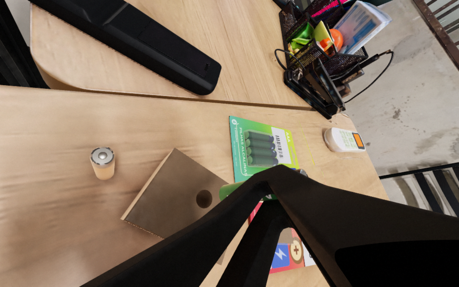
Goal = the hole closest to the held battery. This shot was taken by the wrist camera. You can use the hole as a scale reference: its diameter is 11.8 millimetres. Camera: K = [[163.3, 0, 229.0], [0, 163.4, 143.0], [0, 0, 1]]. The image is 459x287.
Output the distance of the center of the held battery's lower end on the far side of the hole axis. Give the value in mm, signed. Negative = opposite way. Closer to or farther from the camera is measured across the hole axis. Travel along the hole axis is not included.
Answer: -0.2

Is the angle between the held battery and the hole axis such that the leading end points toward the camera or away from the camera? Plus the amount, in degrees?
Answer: Can't tell exactly from this view: probably between 29° toward and 6° away. I'd look again from closer, or from another side.

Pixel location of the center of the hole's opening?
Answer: (204, 198)

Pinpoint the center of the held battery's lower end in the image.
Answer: (225, 194)

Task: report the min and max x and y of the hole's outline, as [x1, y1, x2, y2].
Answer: [196, 189, 212, 208]

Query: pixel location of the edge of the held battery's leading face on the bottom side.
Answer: (226, 204)

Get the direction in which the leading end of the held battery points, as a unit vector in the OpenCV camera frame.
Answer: [-0.72, 0.31, 0.62]

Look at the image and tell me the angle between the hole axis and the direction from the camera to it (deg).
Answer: 26°

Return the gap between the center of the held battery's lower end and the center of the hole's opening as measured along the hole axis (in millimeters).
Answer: 26.3 mm

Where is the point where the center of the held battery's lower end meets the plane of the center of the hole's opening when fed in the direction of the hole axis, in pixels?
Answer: (204, 198)
